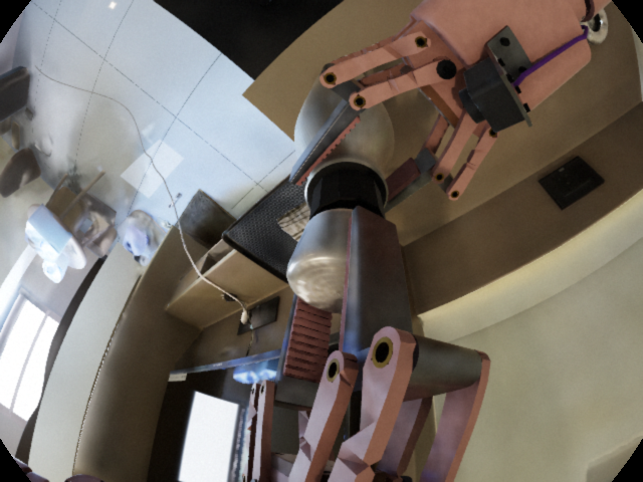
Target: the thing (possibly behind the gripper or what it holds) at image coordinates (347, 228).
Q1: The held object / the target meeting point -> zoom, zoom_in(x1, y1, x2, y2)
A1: zoom_in(260, 150, 430, 320)
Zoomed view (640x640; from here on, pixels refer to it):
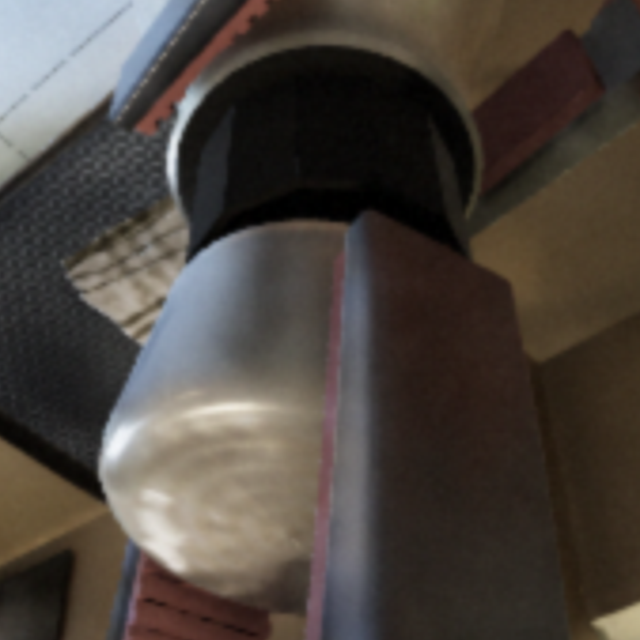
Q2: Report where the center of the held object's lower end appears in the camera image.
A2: (325, 349)
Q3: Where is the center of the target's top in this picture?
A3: (328, 295)
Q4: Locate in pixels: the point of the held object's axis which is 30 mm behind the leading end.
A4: (288, 531)
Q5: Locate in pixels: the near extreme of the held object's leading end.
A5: (322, 218)
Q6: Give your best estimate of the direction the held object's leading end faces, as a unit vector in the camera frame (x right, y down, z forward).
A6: [0.20, -0.70, 0.68]
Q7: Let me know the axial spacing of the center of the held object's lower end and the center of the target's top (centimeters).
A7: 0.6 cm
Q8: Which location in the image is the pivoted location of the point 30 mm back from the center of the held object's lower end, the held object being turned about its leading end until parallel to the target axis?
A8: (327, 534)
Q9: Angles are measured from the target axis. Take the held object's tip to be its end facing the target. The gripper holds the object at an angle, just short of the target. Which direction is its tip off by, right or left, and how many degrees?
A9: Right, 9 degrees
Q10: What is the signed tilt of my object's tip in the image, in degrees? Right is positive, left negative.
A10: 9°
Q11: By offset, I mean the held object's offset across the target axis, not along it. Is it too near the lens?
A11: No
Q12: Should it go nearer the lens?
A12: Yes
